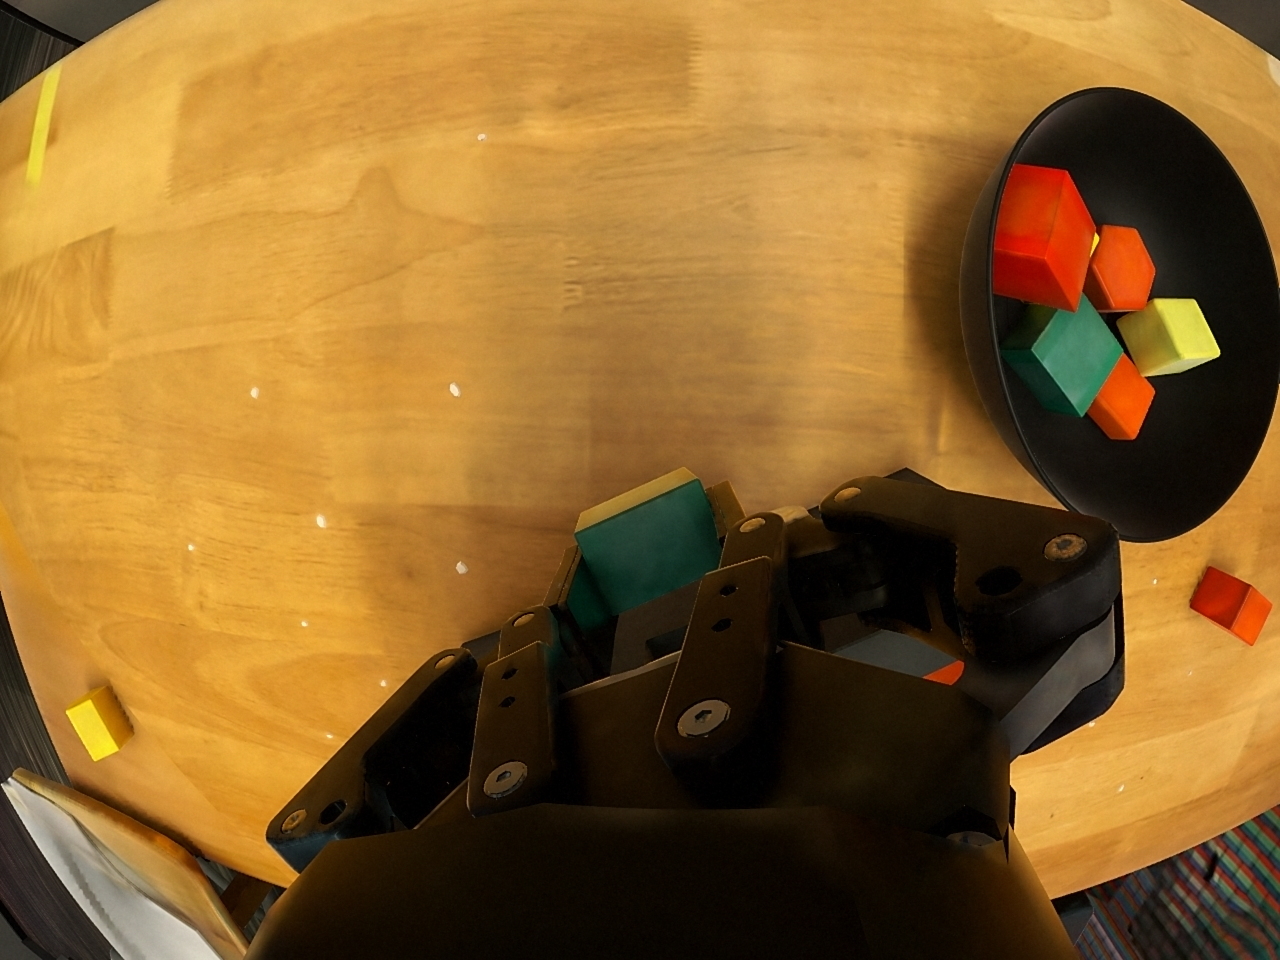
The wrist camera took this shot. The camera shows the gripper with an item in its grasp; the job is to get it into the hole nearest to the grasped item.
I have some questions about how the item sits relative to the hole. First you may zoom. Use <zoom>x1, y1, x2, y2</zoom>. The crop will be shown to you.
<zoom>570, 410, 940, 780</zoom>
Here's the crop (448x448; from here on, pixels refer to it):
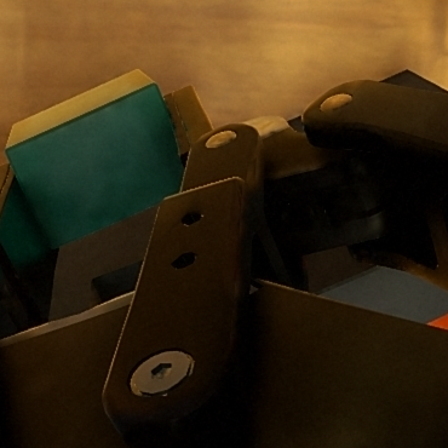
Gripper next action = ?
Tilt the item's tail end 3° to the near side, pivoting on its leading end. Roll it 7° clockwise, as seen from its tail end. Move the item 1 mm to the far side. Then push it straight in.
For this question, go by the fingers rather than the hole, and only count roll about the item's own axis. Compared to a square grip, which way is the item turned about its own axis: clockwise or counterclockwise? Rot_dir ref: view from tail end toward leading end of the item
counterclockwise
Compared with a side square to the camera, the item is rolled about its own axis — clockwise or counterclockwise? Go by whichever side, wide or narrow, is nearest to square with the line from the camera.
clockwise
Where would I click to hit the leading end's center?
(119, 199)
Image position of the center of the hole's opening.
(157, 284)
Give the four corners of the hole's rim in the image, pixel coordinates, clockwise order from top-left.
(91, 278), (219, 230), (237, 289), (85, 345)
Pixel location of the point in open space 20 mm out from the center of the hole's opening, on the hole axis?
(125, 213)
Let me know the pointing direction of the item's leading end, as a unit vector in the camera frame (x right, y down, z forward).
[0.41, 0.90, 0.12]
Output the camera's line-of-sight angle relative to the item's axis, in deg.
74
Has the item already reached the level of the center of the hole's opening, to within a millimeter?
no
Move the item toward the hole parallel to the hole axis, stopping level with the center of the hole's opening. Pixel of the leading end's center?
(158, 286)
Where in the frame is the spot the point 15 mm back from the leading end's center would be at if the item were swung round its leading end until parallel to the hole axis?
(92, 141)
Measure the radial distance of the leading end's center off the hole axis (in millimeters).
1
